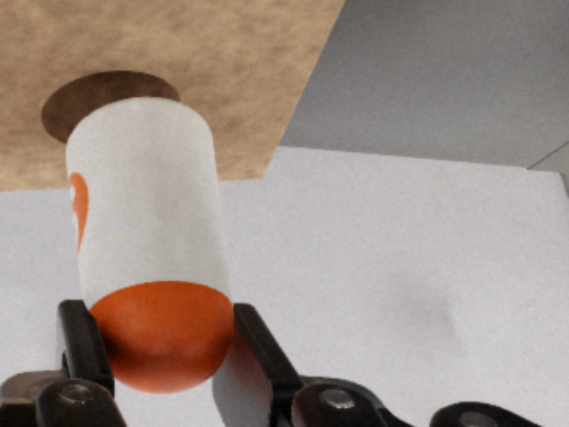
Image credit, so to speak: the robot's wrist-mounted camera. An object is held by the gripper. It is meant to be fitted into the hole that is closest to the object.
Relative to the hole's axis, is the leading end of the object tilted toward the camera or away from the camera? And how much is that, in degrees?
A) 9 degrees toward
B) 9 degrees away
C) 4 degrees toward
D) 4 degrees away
B

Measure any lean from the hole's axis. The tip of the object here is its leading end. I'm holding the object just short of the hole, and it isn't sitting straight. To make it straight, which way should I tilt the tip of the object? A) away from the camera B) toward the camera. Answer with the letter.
B

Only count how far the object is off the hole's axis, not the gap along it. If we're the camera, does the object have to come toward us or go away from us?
away from us

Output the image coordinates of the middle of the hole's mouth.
(110, 113)

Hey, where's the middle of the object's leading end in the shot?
(137, 141)

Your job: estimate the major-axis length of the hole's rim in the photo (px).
140 px

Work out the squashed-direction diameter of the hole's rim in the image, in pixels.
78 px

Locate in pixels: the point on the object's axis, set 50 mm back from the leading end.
(160, 334)

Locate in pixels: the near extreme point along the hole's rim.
(104, 71)

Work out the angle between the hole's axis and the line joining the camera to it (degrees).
56 degrees

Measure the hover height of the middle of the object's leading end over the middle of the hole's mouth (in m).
0.013 m

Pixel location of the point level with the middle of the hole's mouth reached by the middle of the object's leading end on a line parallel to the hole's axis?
(131, 97)
